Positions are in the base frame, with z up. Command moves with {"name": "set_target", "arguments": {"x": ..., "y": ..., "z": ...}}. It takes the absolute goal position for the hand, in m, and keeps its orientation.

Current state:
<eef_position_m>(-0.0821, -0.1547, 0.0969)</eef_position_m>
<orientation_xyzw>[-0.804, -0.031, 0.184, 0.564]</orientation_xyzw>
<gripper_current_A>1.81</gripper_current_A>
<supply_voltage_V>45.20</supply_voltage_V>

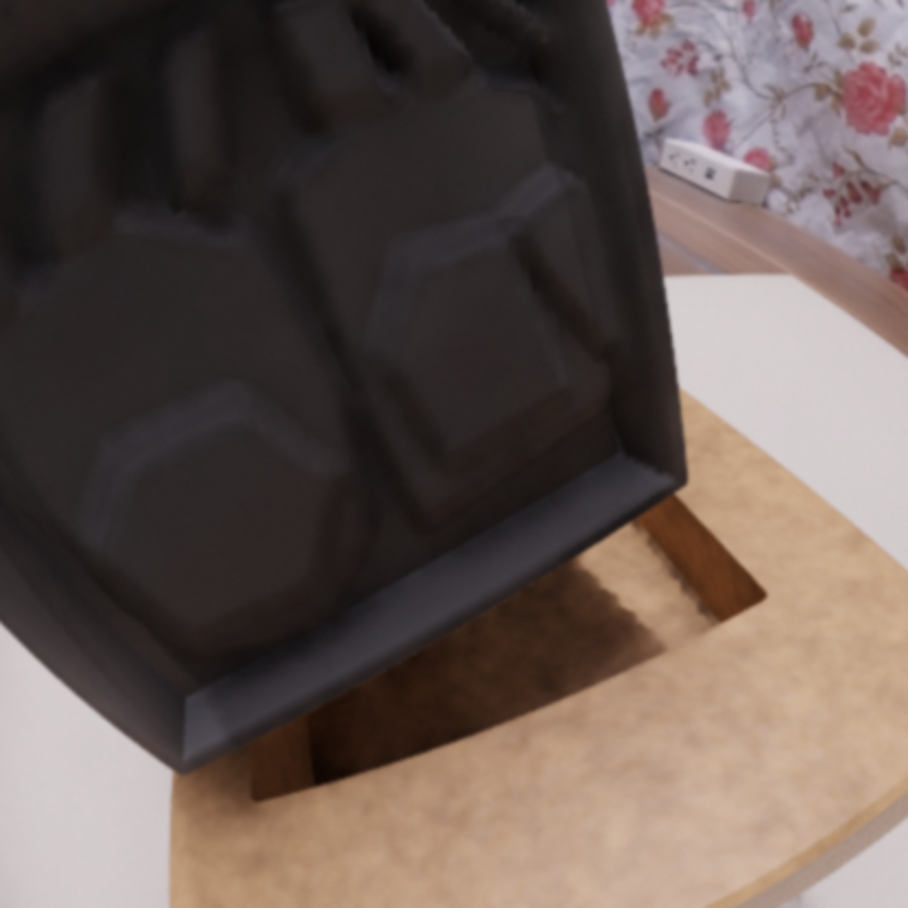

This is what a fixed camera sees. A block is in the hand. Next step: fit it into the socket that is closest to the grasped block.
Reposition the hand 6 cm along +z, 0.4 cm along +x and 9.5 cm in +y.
{"name": "set_target", "arguments": {"x": -0.0781, "y": -0.0597, "z": 0.1569}}
